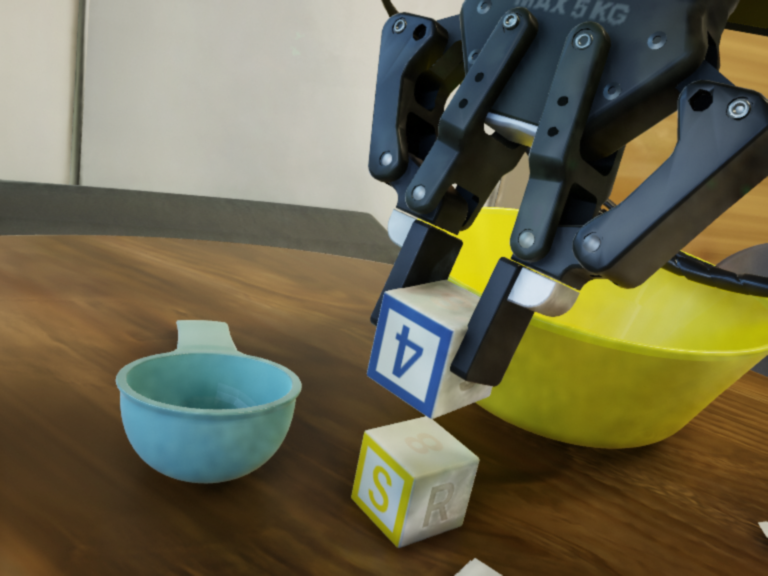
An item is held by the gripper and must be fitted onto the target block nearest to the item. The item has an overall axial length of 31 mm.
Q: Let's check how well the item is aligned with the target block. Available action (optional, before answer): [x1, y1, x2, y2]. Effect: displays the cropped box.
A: [250, 286, 540, 576]
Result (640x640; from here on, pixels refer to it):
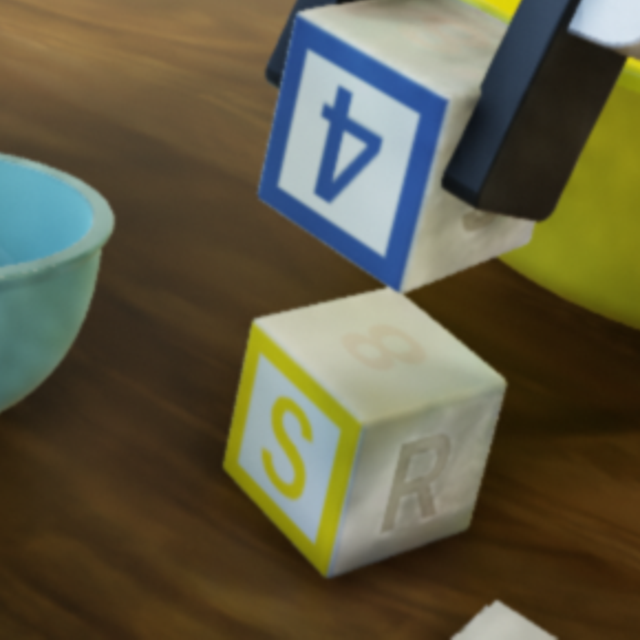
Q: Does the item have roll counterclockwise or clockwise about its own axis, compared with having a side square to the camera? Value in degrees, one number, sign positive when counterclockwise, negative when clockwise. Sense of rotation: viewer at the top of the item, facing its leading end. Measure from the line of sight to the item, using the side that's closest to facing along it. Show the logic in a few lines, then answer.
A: Across its leading end, its midline runs from x=322, y=177 to x=469, y=270
Square to the camera, that would run from x=295, y=198 to x=492, y=246
So it's rolled about 36° clockwise
Final answer: -36
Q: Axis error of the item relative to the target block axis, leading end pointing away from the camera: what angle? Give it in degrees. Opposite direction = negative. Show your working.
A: If it were straight, the item would be seen about 62° from end-on
It's seen about 62° from end-on
Its top leans 62 - 62 = 0°
Final answer: 0
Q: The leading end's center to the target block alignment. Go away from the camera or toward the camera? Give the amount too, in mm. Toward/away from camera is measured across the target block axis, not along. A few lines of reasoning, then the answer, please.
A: Leading end at x=393, y=222, target block at x=379, y=348
Gap along the axis ≈ 25.6 mm
Pushed straight on, it lands at x=360, y=367
Its miss has a component of 23.6 px toward the camera
Scale that way ≈ 3.52 px/mm
Offset = 23.6 / 3.52 = 6.7 mm
Final answer: away, 6.7 mm
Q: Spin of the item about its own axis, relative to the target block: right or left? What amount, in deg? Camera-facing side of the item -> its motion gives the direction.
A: right, 9°
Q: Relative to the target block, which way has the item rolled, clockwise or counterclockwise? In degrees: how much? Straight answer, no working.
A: counterclockwise, 9°
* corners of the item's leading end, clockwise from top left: x=251, y=199, x=387, y=157, x=533, y=245, x=400, y=298
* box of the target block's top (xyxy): [249, 282, 511, 424]
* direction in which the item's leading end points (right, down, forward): [-0.18, 0.91, 0.36]
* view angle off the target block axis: 58°
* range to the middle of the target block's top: 27.2 cm
